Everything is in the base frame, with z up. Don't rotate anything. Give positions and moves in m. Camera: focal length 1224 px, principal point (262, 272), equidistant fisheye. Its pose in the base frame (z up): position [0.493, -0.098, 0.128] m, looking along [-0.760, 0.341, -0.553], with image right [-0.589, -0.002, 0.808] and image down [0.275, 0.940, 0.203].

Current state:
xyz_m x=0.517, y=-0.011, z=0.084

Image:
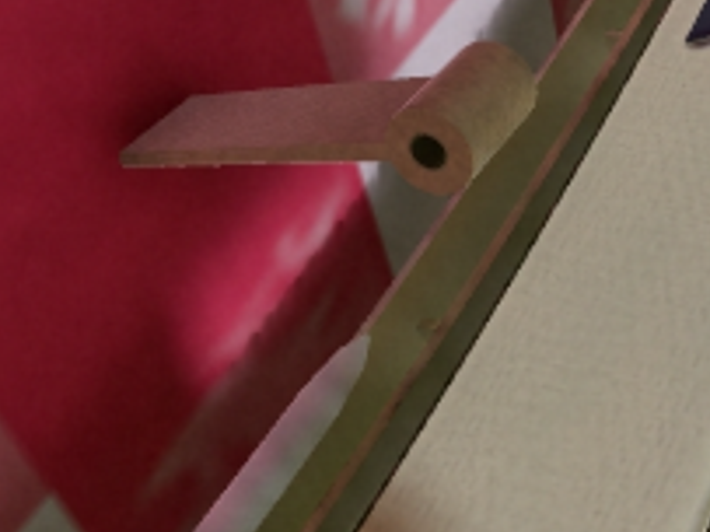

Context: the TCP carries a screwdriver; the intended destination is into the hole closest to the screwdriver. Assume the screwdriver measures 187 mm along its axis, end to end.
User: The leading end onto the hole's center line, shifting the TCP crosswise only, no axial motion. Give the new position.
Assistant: x=0.519, y=-0.017, z=0.078
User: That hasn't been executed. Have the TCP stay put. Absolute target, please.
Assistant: x=0.517, y=-0.011, z=0.084
